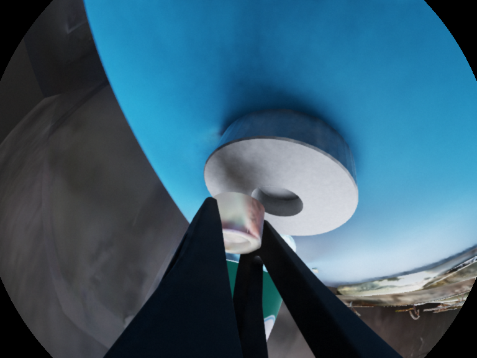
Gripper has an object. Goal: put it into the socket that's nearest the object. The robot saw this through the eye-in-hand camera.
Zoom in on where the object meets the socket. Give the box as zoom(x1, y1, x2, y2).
zoom(130, 120, 310, 300)
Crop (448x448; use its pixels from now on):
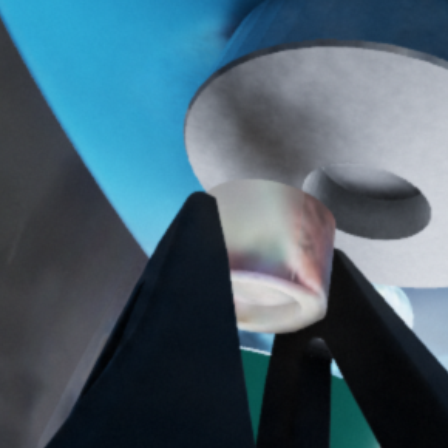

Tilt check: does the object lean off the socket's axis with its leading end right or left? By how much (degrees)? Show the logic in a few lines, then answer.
Leading end at [267, 220]
10 mm back along its center line: [256, 276]
If it were straight, that would be at [245, 275]
The difference has a component of 11.7 px right
At about 6.68 px/mm, that's 11.7 / 6.68 = 1.8 mm
Its back end leans asin(1.8 / 10) = 10° that way, so its leading end points left
Answer: left, 10 degrees

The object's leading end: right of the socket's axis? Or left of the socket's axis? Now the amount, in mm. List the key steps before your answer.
Leading end at [267, 220], socket at [364, 206]
Gap along the axis ≈ 8.3 mm
Pushed straight in, it lands at [283, 179]
Its miss has a component of 85.3 px left
Scale that way ≈ 5.93 px/mm
Offset = 85.3 / 5.93 = 14.4 mm
Answer: left, 14.4 mm

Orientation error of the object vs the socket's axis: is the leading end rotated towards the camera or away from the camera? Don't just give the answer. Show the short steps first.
Leading end at [267, 220]
10 mm back along its center line: [256, 276]
If it were straight, that would be at [245, 275]
The difference has a component of 1.6 px towards the camera
At about 2.18 px/mm, that's 1.6 / 2.18 = 0.7 mm
Its back end leans asin(0.7 / 10) = 4° that way, so its leading end points away from the camera
Answer: away
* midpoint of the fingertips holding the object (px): [253, 245]
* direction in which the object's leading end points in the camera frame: [0.16, -0.75, 0.65]
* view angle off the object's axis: 59 degrees
